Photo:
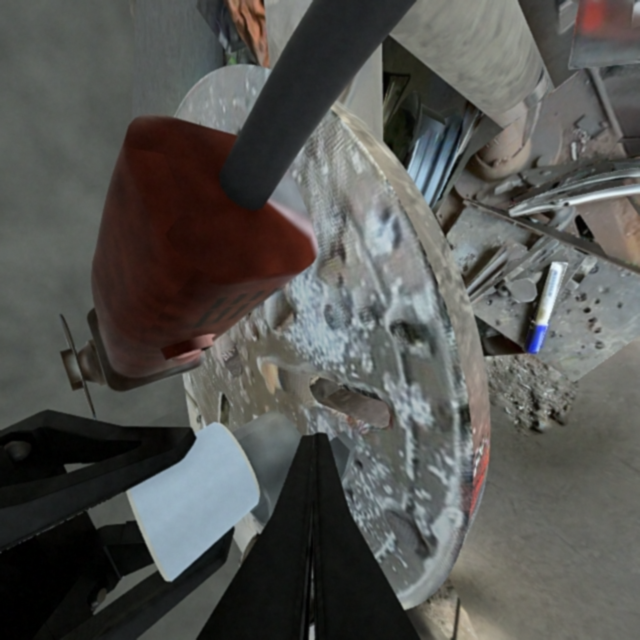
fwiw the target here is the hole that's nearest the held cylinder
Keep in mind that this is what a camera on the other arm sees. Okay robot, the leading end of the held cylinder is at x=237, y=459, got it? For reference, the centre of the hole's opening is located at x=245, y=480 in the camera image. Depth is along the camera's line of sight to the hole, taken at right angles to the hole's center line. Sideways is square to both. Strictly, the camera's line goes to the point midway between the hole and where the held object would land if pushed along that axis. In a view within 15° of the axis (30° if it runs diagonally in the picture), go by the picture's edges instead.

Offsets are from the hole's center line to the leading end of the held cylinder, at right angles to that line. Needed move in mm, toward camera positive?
-10 mm

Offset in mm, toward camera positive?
10 mm

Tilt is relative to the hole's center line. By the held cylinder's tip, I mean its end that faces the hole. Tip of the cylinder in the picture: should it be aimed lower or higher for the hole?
lower
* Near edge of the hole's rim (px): x=256, y=475
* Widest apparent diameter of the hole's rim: 91 px
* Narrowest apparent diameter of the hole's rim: 22 px
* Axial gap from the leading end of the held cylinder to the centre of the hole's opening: 0.2 cm
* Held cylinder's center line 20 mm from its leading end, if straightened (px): x=183, y=495
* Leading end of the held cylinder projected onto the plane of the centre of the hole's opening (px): x=240, y=457
